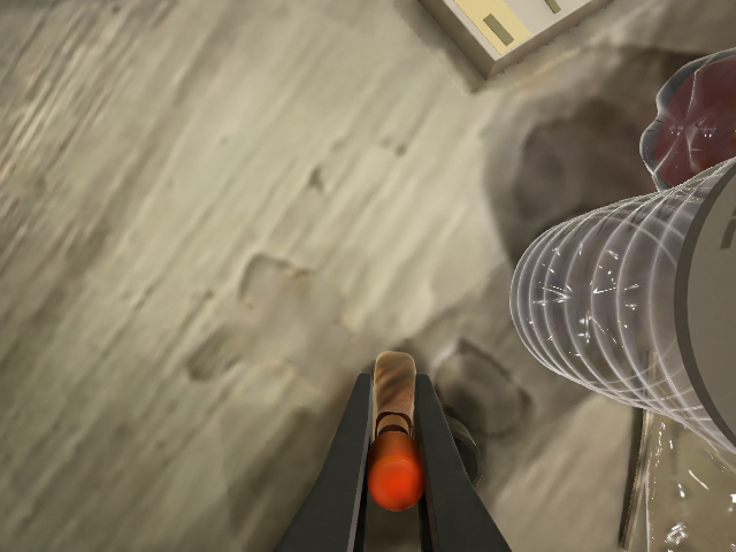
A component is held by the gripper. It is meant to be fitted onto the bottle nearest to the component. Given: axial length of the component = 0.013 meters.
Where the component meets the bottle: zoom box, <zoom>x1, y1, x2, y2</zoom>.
<zoom>310, 370, 450, 510</zoom>
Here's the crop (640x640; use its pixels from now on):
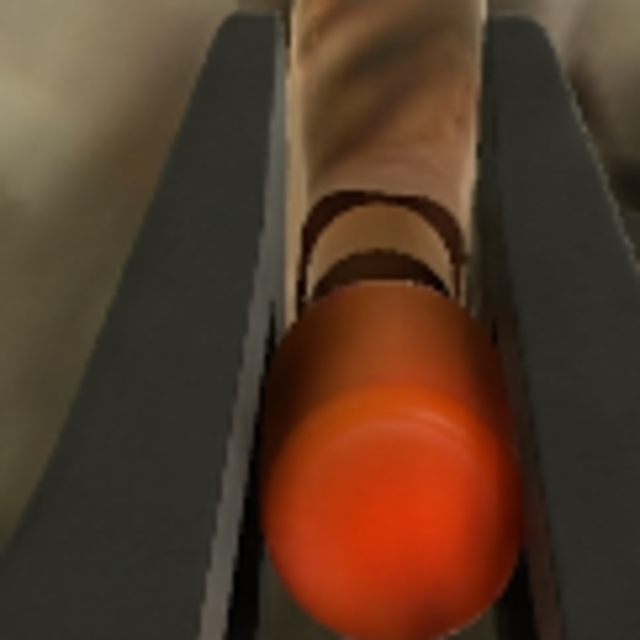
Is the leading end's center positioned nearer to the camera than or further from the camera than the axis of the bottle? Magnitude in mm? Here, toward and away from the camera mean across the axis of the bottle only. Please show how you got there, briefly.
Leading end at [386, 392], bottle at [380, 327]
Gap along the axis ≈ 16.1 mm
Pushed straight on, it lands at [384, 287]
Its miss has a component of 40.4 px nearer to the camera
Scale that way ≈ 16.98 px/mm
Offset = 40.4 / 16.98 = 2.4 mm
Answer: nearer, 2.4 mm
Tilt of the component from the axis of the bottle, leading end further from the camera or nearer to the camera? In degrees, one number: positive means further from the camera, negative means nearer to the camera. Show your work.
Leading end at [386, 392]
10 mm back along its center line: [391, 489]
If it were straight, that would be at [387, 476]
The difference has a component of 13.3 px further from the camera
At about 22.03 px/mm, that's 13.3 / 22.03 = 0.6 mm
Its back end leans asin(0.6 / 10) = 3° that way, so its leading end points nearer to the camera
Answer: -3
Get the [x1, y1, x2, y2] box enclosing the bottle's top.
[302, 248, 458, 406]
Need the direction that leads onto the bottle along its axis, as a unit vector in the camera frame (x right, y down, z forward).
[0.06, 0.04, 1.00]
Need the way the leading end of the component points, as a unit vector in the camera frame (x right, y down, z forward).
[0.04, -0.02, 1.00]
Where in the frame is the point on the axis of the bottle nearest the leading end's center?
[382, 439]
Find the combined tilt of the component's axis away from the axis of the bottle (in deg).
4°
